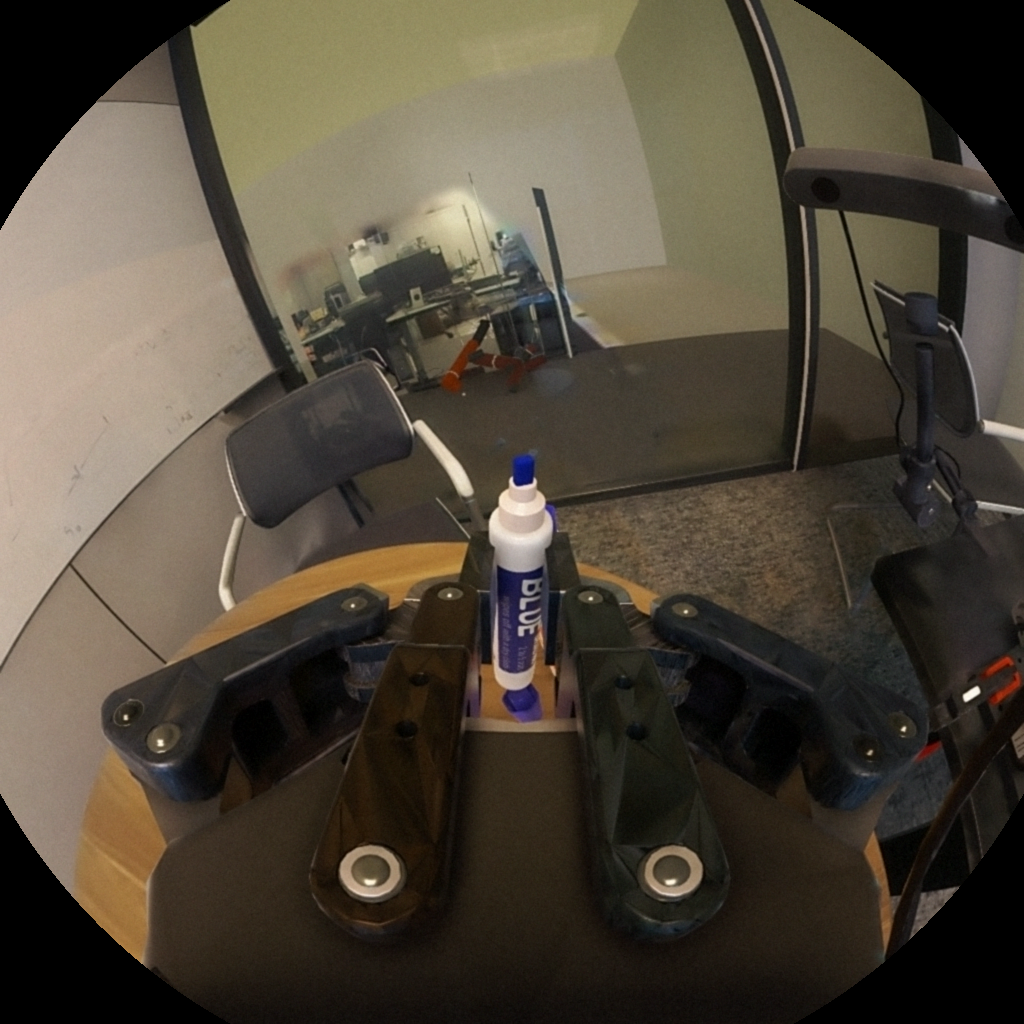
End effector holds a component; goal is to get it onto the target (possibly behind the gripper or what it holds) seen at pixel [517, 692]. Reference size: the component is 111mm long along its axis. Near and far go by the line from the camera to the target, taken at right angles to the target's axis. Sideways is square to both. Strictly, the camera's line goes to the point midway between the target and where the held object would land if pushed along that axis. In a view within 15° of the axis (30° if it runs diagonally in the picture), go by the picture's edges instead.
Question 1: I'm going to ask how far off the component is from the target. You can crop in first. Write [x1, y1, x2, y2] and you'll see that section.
[450, 620, 570, 740]
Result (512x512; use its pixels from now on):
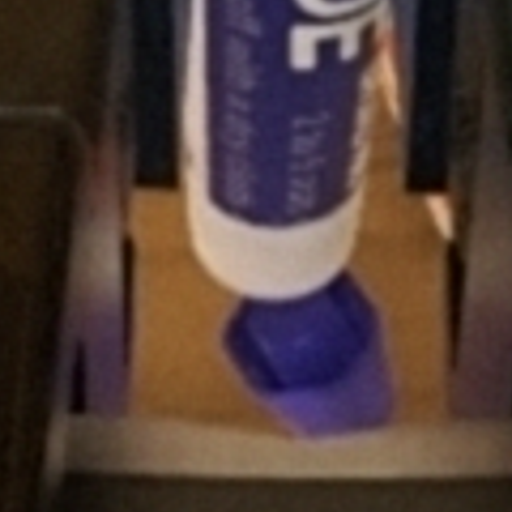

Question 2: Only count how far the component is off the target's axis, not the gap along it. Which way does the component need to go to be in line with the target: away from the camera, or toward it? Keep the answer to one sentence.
It needs to go away from the camera.

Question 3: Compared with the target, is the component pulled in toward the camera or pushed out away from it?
Pulled in

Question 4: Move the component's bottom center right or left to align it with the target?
left

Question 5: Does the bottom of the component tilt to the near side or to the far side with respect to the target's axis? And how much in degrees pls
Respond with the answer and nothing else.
far side, 9 degrees

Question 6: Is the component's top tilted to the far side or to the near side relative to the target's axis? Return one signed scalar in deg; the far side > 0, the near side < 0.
-9

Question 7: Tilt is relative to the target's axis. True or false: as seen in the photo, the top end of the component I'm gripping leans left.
False

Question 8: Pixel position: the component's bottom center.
[273, 227]

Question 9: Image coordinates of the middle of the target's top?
[288, 309]

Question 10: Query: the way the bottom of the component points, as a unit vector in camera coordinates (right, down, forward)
[-0.02, 0.75, 0.66]

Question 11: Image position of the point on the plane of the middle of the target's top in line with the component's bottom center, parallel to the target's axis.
[336, 342]
